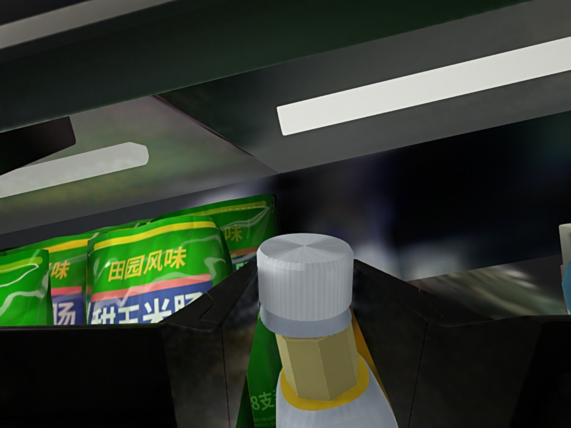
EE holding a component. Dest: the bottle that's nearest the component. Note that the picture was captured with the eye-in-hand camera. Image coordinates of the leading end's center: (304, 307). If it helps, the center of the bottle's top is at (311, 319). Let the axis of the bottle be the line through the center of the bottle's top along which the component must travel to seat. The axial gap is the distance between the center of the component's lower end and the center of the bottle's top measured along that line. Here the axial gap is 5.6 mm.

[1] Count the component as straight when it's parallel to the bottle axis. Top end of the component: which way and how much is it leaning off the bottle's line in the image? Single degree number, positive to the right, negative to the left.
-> 11°

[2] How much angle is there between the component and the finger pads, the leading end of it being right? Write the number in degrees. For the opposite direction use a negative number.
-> 1

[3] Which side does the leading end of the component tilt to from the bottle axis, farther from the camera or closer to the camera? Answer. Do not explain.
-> Farther

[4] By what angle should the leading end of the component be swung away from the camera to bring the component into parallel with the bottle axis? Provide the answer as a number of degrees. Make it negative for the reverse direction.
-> -7
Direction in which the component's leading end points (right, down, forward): [0.01, 0.98, 0.21]
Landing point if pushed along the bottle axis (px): (307, 320)
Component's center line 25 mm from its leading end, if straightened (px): (291, 248)
